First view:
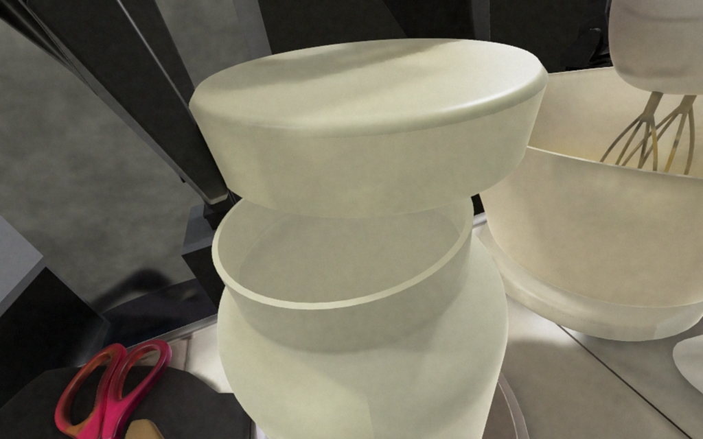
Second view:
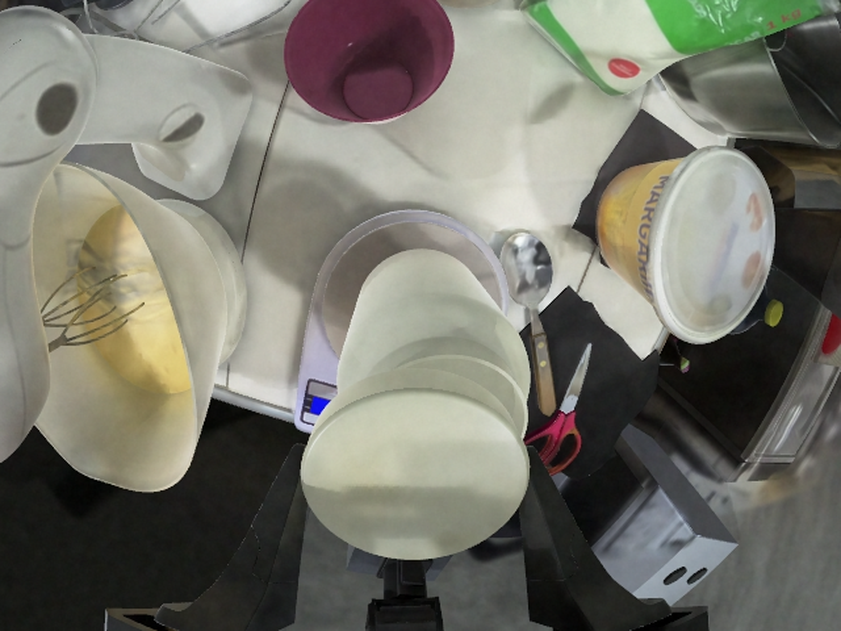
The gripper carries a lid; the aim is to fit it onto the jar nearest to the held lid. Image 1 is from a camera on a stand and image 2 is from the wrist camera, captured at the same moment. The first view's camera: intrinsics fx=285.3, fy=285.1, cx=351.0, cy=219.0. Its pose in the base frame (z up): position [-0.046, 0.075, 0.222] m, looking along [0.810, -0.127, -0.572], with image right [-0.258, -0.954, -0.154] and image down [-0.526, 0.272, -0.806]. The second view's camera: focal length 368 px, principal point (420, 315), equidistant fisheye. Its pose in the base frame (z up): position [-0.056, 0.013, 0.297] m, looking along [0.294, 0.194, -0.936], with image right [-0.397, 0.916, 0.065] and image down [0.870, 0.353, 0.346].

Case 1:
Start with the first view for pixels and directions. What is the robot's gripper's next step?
Tilt the lid's tail end 4 deg left and 4 deg away from the camera, pivoting on its leading end. Shift the lid 10.4 mm left and 7.1 mm toward the camera. Then slide it straight on.
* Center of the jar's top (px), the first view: (338, 205)
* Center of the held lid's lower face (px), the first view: (363, 129)
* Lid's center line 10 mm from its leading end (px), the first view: (361, 90)
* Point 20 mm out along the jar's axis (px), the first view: (324, 138)
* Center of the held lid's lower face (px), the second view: (414, 465)
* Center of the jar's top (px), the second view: (443, 433)
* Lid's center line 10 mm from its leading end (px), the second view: (415, 482)
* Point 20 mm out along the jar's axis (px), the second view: (450, 466)
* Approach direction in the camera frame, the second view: [-0.06, -0.35, 0.94]
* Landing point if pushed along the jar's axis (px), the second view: (412, 434)
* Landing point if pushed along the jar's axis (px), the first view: (371, 187)

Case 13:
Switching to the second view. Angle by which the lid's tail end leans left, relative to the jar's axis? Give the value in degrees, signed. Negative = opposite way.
1

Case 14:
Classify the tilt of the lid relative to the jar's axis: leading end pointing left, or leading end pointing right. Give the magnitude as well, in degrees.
Right, 1 deg
